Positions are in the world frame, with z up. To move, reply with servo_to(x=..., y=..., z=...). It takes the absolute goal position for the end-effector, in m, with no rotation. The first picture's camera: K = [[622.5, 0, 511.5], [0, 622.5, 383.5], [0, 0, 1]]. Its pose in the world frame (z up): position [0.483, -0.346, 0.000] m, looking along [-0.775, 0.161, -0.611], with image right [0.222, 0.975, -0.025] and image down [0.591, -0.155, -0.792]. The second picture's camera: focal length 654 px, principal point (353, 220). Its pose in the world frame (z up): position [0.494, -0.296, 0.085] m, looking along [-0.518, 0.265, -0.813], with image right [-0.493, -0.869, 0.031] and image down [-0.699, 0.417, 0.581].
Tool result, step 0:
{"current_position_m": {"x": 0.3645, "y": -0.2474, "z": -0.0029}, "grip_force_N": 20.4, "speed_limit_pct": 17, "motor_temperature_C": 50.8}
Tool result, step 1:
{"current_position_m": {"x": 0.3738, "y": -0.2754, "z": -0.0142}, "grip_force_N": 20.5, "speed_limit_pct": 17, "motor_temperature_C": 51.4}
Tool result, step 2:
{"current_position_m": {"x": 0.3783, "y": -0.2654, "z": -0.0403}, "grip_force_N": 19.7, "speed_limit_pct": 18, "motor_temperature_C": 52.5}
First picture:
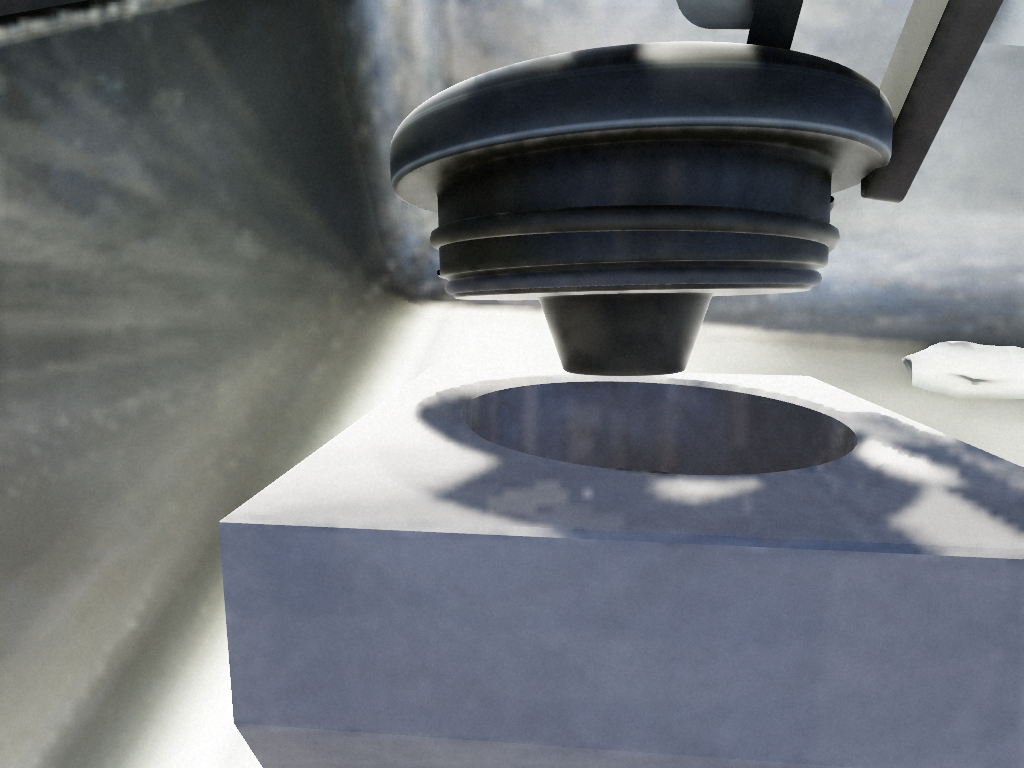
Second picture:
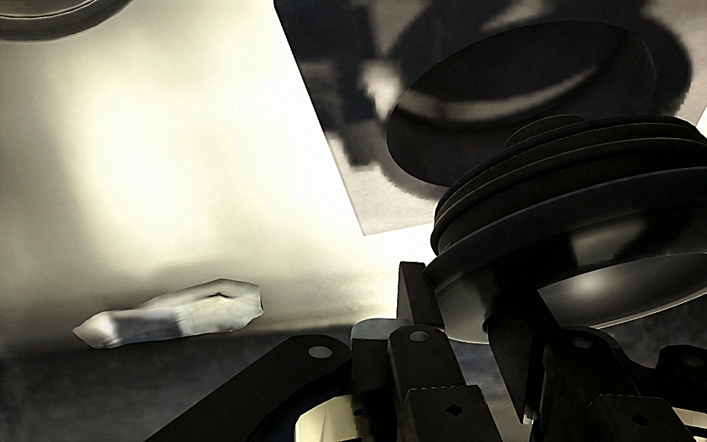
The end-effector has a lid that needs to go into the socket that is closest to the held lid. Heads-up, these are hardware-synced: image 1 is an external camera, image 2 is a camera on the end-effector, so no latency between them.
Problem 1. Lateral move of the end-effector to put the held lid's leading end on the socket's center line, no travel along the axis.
servo_to(x=0.3779, y=-0.2603, z=-0.0413)

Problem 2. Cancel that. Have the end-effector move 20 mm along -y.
servo_to(x=0.3783, y=-0.2854, z=-0.0403)
